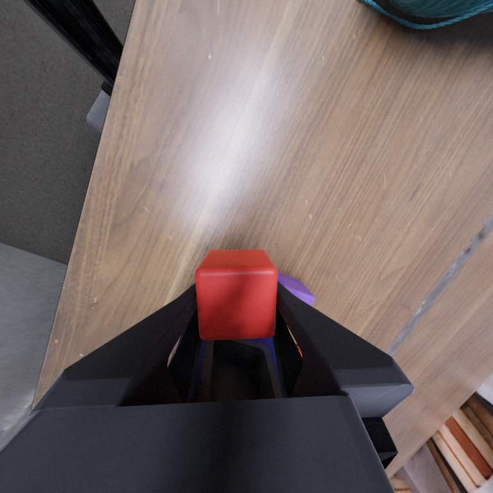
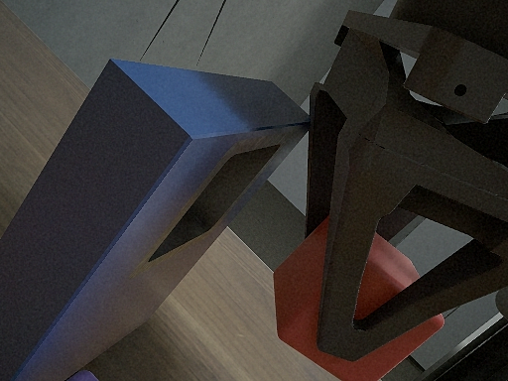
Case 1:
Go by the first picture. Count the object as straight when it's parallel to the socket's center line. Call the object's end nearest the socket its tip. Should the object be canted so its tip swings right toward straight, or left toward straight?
Left
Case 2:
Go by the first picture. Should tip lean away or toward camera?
toward
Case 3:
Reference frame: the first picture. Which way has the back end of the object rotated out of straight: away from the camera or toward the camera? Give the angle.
Toward the camera, 9°
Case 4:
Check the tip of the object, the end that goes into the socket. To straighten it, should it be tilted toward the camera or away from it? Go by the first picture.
Toward the camera
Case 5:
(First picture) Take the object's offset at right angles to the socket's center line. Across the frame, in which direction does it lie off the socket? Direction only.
left
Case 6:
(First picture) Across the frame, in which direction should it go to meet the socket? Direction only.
right
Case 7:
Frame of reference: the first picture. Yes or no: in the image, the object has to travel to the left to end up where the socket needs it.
No
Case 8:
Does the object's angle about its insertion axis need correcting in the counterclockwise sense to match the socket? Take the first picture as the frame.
Yes.
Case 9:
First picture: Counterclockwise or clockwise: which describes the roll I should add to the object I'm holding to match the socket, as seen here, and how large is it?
Counterclockwise, 4°.
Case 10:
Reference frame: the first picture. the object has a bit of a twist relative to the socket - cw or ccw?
cw
